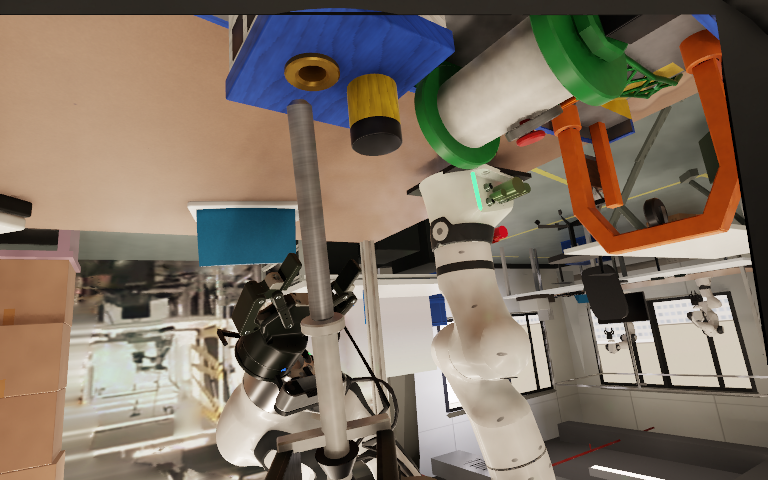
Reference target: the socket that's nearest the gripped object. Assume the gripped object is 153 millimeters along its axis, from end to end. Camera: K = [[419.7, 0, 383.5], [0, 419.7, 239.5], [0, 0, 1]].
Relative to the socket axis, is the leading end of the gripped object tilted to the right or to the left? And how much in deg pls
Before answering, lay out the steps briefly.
Leading end at (298, 100)
50 mm back along its center line: (315, 254)
If it were straight, that would be at (306, 253)
The difference has a component of 8.3 px to the right
At about 3.24 px/mm, that's 8.3 / 3.24 = 2.6 mm
Its tail end leans asin(2.6 / 50) = 3° that way, so its leading end points to the left
Answer: 3° left

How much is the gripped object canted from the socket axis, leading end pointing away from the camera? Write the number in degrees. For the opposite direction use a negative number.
-20

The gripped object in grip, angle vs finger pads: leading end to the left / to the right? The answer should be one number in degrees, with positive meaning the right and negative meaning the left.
-1

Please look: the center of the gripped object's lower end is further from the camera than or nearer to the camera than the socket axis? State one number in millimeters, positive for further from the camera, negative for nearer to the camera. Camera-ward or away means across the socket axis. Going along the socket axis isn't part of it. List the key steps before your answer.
Leading end at (298, 100), socket at (312, 76)
Gap along the axis ≈ 4.5 mm
Pushed straight in, it lands at (297, 87)
Its miss has a component of 11.7 px further from the camera
Scale that way ≈ 1.89 px/mm
Offset = 11.7 / 1.89 = 6.2 mm
Answer: +6.2

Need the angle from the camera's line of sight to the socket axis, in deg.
55

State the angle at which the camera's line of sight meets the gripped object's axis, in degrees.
78

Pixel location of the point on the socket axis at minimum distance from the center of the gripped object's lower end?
(313, 89)
